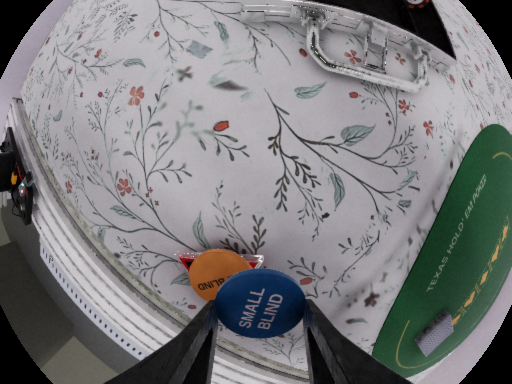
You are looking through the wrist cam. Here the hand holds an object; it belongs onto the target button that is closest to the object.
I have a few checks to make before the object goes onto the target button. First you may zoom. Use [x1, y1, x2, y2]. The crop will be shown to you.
[140, 144, 380, 384]
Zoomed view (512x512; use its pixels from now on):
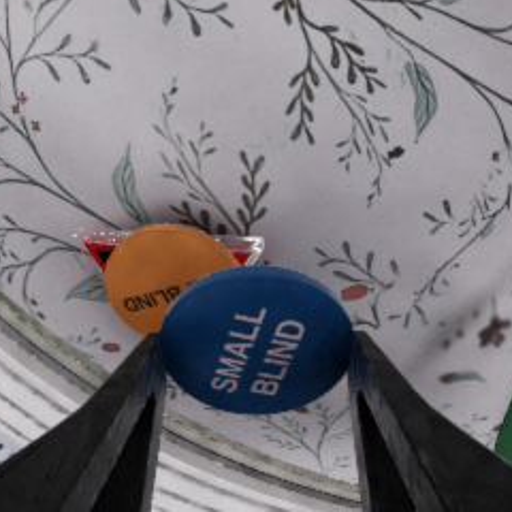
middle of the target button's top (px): x=172, y=294
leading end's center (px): x=256, y=342
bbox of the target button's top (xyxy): [103, 230, 245, 348]
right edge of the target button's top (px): x=244, y=309
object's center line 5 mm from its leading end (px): x=256, y=354
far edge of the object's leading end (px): x=239, y=400
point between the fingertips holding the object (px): x=257, y=349
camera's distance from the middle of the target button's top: 14.3 cm
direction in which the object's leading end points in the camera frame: [0.02, -0.12, 0.99]
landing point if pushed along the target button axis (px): x=259, y=282
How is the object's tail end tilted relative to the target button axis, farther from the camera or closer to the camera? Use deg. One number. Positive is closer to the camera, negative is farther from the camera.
1
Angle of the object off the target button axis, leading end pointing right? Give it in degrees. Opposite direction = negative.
-1
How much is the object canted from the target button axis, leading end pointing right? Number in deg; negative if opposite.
-1
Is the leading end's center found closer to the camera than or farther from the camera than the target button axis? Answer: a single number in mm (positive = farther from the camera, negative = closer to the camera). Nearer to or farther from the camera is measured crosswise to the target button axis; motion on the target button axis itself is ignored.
-12.2
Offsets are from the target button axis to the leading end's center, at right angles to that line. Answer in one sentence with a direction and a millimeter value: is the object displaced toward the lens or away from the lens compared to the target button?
It is displaced 12.2 mm toward the lens.
